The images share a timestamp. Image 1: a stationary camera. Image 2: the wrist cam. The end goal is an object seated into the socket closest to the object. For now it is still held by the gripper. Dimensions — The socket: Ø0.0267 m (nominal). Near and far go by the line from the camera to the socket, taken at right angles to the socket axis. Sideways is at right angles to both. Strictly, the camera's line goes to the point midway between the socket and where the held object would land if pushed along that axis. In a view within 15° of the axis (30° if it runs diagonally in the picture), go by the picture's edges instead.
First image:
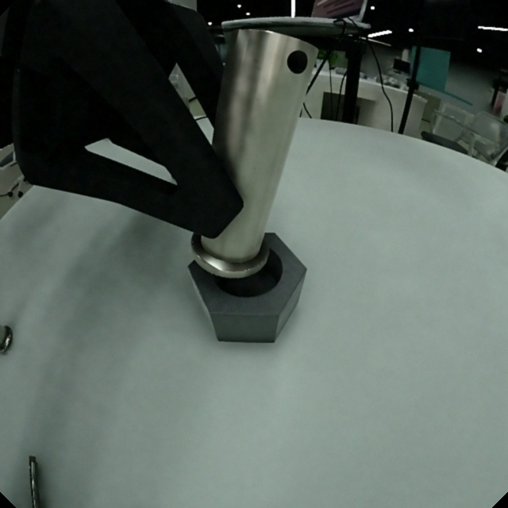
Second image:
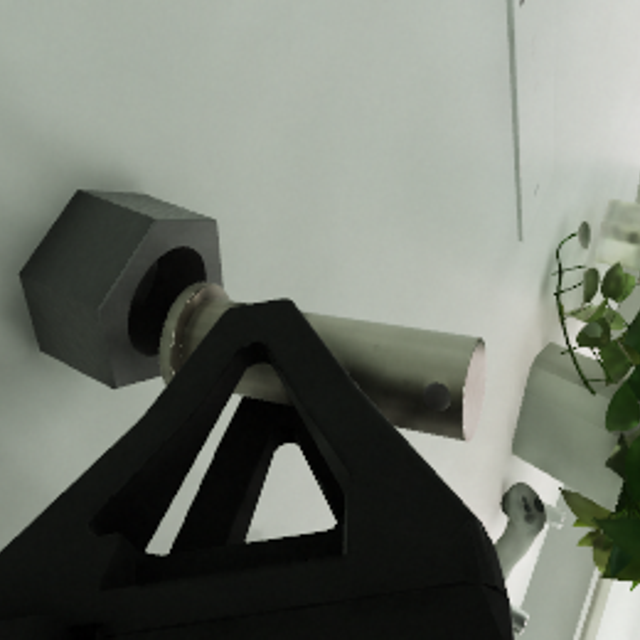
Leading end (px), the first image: (229,249)
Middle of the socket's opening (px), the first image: (246,266)
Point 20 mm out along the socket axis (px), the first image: (245,225)
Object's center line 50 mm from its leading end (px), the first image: (262,92)
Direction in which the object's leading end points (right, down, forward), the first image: [-0.20, 0.71, 0.67]
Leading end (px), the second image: (193,339)
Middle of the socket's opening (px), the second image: (169,301)
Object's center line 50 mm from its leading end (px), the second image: (406,376)
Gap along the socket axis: 10.3 mm
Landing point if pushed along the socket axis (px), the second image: (158,323)
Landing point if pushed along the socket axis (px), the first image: (231,268)
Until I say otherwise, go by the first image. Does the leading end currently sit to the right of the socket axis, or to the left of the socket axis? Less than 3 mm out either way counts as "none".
Left
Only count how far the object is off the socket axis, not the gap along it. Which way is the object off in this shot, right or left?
It's off to the left.
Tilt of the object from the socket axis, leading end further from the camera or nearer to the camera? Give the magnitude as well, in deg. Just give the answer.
Nearer, 2°
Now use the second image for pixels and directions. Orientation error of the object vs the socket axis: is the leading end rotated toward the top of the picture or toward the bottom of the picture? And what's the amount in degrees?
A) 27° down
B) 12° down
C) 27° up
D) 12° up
B
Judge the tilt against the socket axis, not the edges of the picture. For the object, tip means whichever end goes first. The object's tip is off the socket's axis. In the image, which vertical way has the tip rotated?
Down
